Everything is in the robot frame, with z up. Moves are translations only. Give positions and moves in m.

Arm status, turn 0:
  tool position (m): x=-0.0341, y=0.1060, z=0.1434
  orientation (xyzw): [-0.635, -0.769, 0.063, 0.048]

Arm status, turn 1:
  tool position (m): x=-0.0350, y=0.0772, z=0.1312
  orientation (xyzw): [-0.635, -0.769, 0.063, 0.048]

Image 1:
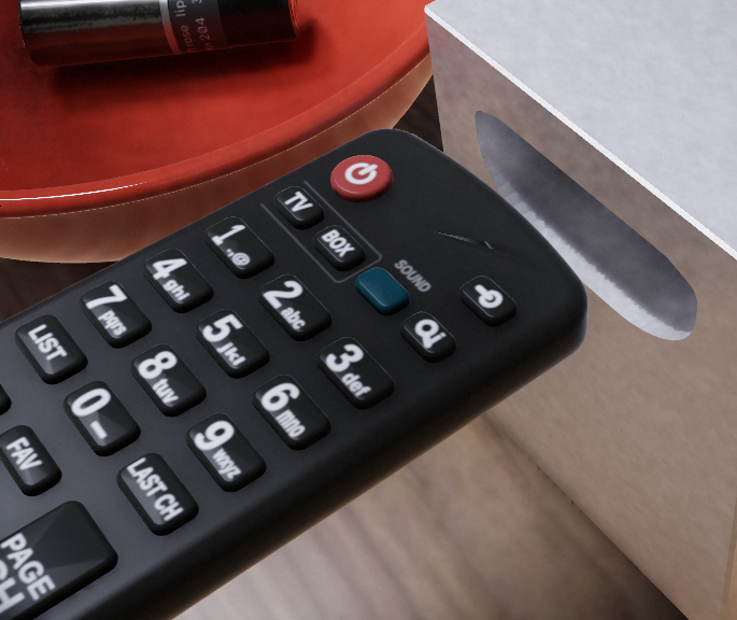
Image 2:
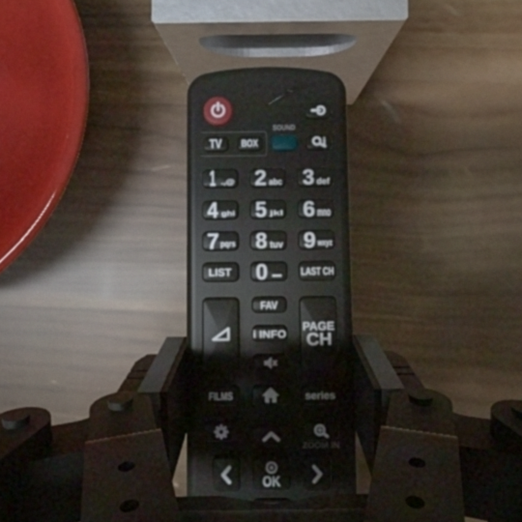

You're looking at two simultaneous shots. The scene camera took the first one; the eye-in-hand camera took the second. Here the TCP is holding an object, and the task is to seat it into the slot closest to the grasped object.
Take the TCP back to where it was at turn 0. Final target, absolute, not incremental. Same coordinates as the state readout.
x=-0.0341, y=0.1060, z=0.1434

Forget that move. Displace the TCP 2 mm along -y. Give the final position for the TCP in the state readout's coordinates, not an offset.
x=-0.0350, y=0.0752, z=0.1312
